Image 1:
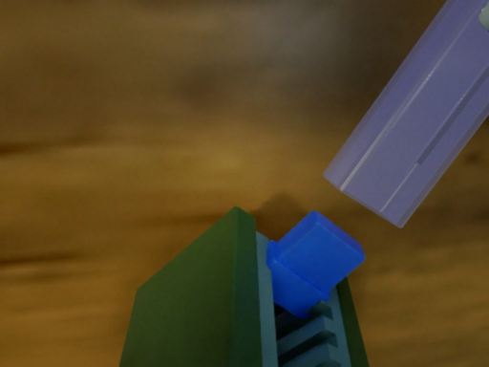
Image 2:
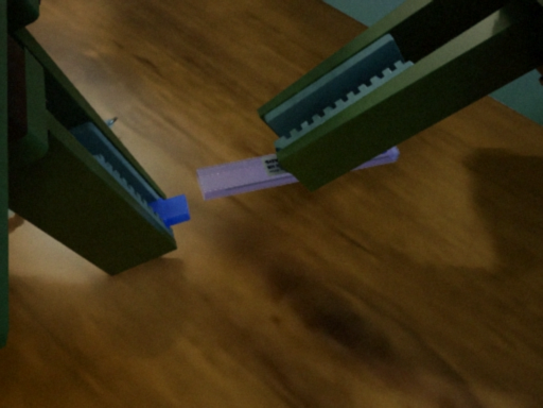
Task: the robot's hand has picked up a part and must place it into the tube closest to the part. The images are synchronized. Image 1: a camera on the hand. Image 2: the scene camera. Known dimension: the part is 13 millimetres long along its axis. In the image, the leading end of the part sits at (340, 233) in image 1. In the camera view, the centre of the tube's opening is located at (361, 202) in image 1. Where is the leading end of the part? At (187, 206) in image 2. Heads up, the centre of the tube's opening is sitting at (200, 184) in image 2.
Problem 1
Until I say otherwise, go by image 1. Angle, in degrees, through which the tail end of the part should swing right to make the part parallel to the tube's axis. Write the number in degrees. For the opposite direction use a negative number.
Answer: +11

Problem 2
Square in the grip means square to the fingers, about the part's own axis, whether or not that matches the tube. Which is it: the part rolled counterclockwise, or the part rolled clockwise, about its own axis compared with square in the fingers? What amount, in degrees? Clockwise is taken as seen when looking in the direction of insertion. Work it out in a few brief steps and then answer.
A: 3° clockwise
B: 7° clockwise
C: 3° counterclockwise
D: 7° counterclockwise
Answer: Across its leading end, its midline runs from (314, 214) to (365, 252)
Square in the fingers, that would run from (315, 216) to (363, 249)
So it's rolled about 7° counterclockwise
Answer: D

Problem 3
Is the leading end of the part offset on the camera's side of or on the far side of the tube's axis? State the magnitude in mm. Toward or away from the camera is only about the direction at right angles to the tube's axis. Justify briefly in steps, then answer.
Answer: Image 1: leading end at (340, 233), tube at (361, 202)
Image 2: leading end at (187, 206), tube at (200, 184)
Let g be the gap along the axis, d the offset away from image 1's camera, and s the offset to the right in image 1
s ≈ 0.2 mm
In image 1 it looks 4.9 mm out along the axis: 1.0 g - 0.08 d = 4.9
In image 2 it looks 6.2 mm across the axis (down is positive): 0.97 d + 0.24 s = 6.2
Solving: g = 5.4 mm, d = 6.3 mm
Answer: far side, 6.3 mm

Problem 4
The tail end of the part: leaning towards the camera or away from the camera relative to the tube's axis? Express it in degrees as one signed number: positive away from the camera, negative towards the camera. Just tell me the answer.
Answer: +8

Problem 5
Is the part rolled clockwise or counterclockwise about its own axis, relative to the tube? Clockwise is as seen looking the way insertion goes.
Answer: counterclockwise
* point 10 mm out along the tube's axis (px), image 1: (311, 270)
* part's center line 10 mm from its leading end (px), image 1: (287, 280)
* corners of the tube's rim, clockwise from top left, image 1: (325, 177), (380, 212), (397, 226), (340, 190)
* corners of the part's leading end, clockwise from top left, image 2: (183, 193), (186, 199), (191, 220), (188, 213)
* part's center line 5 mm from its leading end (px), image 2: (172, 211)
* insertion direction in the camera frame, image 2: [0.94, -0.20, 0.26]
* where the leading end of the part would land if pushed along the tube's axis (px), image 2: (203, 203)
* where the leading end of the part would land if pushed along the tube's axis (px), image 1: (365, 200)

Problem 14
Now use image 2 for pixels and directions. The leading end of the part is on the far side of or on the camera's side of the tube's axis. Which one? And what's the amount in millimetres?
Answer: far side, 1.4 mm
